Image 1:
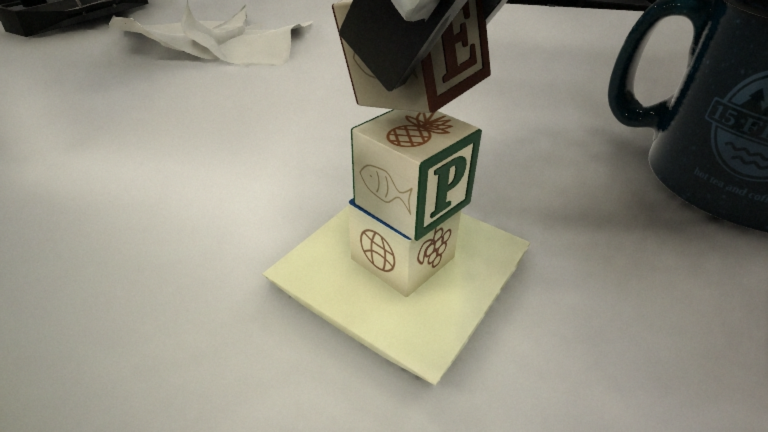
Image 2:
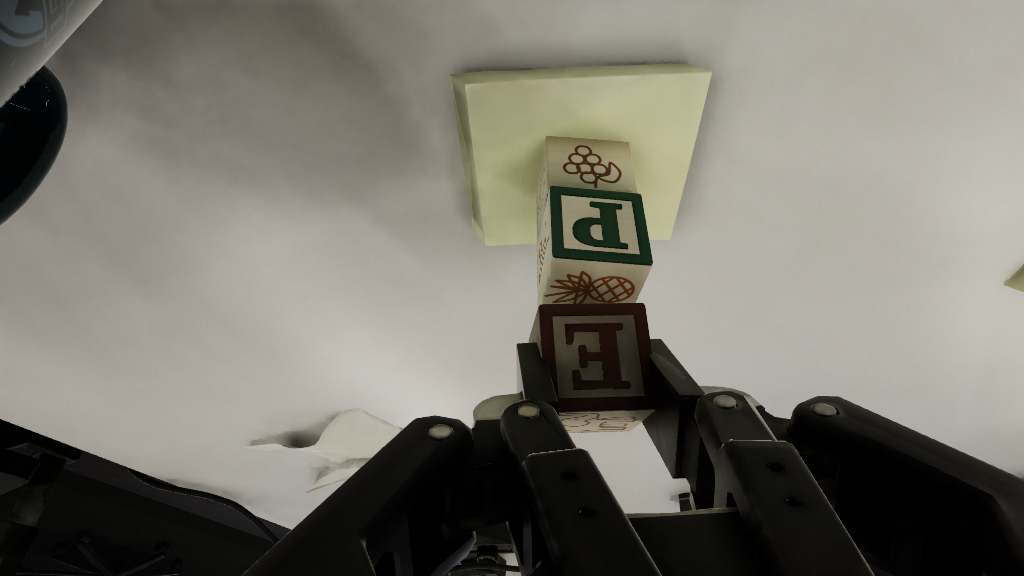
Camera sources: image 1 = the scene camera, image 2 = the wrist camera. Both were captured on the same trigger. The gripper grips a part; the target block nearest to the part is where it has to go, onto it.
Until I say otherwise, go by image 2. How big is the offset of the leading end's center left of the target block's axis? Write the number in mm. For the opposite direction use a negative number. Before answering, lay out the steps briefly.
Leading end at [582, 322], target block at [592, 291]
Gap along the axis ≈ 10.9 mm
Pushed straight on, it lands at [580, 292]
Its miss has a component of 12.1 px left
Scale that way ≈ 3.31 px/mm
Offset = 12.1 / 3.31 = 3.7 mm
So: 3.7
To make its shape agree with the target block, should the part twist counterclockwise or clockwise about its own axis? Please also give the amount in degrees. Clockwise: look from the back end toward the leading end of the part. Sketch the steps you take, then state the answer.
Across its leading end, its midline runs from [532, 323] to [631, 321]
Matched to the target block, that would run from [533, 322] to [631, 322]
So it's rolled about 2° counterclockwise
So: 2° clockwise
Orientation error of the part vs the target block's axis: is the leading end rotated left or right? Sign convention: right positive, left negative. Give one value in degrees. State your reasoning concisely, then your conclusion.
Leading end at [582, 322]
20 mm back along its center line: [589, 388]
If it were straight, that would be at [587, 382]
The difference has a component of 1.5 px right
At about 3.63 px/mm, that's 1.5 / 3.63 = 0.4 mm
Its back end leans asin(0.4 / 20) = 1° that way, so its leading end points left
So: -1
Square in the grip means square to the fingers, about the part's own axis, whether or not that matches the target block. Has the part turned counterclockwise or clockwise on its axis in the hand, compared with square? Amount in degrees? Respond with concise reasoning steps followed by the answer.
Across its leading end, its midline runs from [532, 323] to [631, 321]
Square in the fingers, that would run from [532, 323] to [632, 320]
So it's rolled about 2° clockwise
So: 2° clockwise
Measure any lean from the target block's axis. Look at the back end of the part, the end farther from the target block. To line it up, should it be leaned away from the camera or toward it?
Toward it
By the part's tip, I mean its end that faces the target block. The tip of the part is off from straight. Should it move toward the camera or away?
away
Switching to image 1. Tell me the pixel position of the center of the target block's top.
[416, 128]
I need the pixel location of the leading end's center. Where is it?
[423, 91]
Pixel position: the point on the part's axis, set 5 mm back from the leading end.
[420, 74]
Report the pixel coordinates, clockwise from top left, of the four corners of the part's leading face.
[356, 106], [416, 72], [491, 75], [432, 114]
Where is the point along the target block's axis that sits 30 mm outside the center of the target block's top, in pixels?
[422, 29]
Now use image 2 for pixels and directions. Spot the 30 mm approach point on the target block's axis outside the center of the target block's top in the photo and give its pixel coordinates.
[600, 378]
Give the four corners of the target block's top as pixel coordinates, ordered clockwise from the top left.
[552, 255], [654, 264], [627, 322], [537, 316]
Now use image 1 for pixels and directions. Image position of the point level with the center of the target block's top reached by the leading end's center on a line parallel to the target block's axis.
[421, 123]
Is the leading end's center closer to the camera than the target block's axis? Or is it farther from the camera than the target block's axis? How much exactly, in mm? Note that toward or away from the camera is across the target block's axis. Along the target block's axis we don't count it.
3.4 mm farther
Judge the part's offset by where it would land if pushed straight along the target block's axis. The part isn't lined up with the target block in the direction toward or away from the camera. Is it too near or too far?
Too far
